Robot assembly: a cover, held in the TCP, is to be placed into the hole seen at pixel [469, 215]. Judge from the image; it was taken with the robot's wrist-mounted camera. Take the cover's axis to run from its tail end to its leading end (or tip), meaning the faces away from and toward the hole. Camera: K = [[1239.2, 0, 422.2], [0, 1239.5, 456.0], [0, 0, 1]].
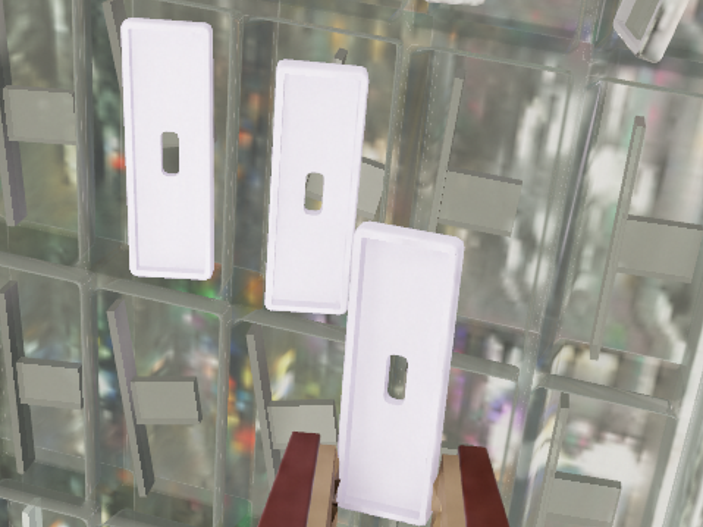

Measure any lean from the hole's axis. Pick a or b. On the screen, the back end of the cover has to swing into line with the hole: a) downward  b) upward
a
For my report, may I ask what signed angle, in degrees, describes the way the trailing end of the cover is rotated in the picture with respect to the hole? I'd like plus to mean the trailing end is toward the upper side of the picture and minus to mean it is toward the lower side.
+2°
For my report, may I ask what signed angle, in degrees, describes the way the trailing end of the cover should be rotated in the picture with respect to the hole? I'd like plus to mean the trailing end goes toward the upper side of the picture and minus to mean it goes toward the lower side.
-2°
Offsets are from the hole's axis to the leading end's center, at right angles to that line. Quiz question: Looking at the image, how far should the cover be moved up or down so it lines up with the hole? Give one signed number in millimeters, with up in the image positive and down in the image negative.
+10 mm
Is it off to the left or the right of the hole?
left
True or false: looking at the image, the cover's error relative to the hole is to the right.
False
